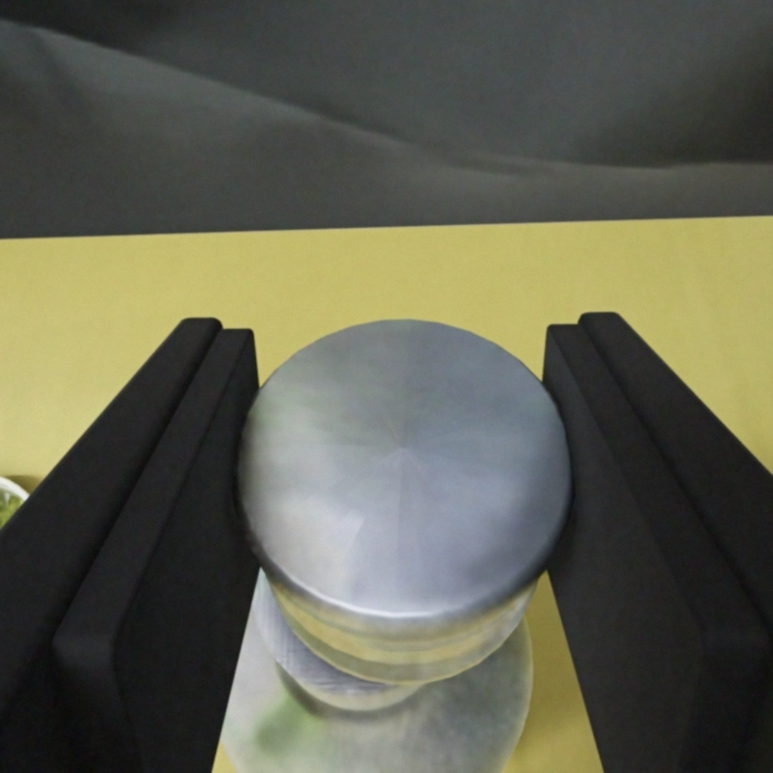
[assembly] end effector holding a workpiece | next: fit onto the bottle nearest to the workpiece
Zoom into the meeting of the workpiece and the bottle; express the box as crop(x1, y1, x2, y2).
crop(240, 293, 720, 773)
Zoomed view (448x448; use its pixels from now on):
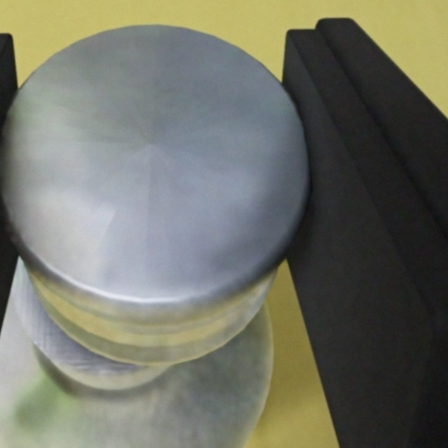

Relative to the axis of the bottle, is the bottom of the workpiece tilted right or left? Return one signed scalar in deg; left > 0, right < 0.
0

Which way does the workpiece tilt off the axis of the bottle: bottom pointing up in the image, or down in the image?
down

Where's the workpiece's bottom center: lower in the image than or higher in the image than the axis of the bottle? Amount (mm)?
lower, 0.4 mm
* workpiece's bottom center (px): (151, 235)
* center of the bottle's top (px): (107, 270)
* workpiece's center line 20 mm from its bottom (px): (151, 156)
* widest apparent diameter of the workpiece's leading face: 251 px
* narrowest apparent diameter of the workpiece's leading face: 240 px
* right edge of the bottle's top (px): (205, 269)
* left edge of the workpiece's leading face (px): (26, 236)
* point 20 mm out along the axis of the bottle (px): (99, 227)
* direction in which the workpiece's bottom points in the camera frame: [0.01, 0.54, 0.84]

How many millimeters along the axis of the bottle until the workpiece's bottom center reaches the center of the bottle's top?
Can't tell exactly when looking along the axis: probably 9 to 20 mm. A side view would help.
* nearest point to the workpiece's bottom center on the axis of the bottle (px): (100, 232)
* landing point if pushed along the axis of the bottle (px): (150, 272)
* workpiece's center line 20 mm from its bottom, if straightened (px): (152, 172)
